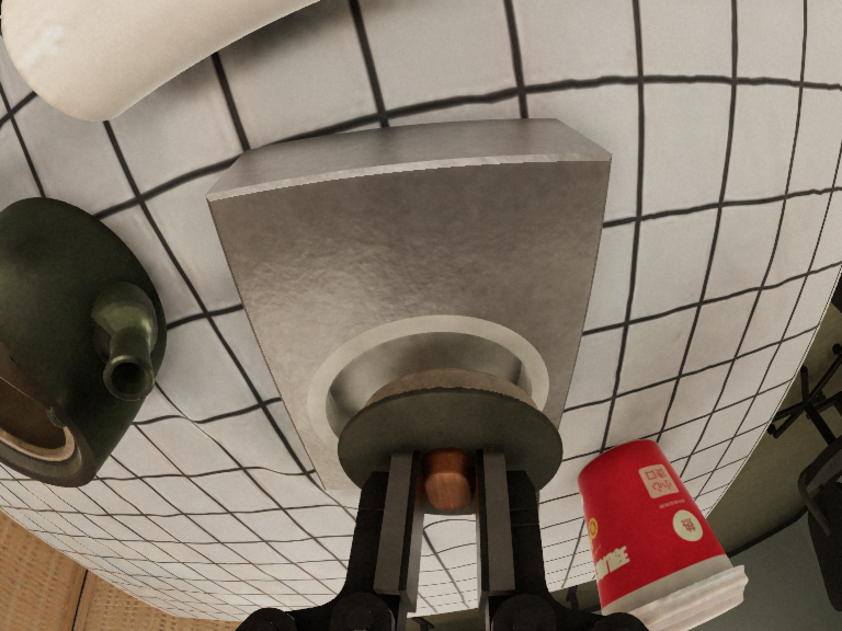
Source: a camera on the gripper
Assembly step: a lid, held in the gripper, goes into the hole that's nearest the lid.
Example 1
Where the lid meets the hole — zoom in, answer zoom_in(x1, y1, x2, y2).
zoom_in(240, 200, 660, 620)
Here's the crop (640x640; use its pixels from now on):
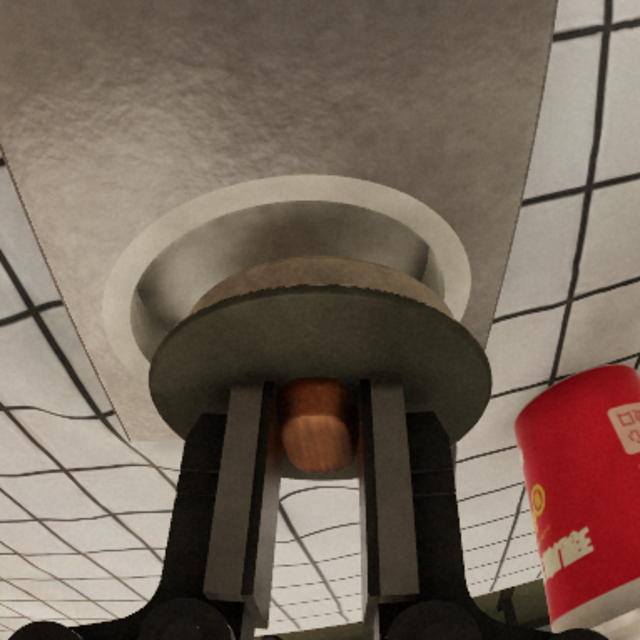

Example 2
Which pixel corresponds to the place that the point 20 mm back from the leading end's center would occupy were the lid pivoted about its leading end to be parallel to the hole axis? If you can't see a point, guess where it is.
[336, 443]

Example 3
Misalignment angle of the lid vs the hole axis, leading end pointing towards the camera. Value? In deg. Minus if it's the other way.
-2

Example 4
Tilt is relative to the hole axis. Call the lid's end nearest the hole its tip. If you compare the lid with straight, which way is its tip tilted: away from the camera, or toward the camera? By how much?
Away from the camera, 2 degrees

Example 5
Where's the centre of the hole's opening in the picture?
[290, 322]

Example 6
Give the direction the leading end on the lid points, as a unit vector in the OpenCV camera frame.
[0.06, -0.61, 0.79]

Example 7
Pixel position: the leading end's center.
[320, 351]

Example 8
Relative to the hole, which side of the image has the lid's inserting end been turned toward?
Right

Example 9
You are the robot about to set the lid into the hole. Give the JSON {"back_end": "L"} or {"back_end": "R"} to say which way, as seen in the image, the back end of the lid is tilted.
{"back_end": "L"}

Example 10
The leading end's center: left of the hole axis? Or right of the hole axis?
right

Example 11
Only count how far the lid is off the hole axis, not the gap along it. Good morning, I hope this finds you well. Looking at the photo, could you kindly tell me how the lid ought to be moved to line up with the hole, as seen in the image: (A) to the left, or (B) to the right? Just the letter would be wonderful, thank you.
A

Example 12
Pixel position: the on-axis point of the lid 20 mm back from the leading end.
[318, 443]

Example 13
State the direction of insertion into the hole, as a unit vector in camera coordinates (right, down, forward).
[-0.09, -0.61, 0.78]

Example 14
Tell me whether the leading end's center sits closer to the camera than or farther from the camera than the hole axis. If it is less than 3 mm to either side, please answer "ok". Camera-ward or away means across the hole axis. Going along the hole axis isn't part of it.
ok

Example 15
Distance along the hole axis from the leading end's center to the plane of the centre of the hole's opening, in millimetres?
7.6 mm

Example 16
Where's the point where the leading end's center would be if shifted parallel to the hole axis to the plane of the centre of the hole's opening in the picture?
[315, 320]
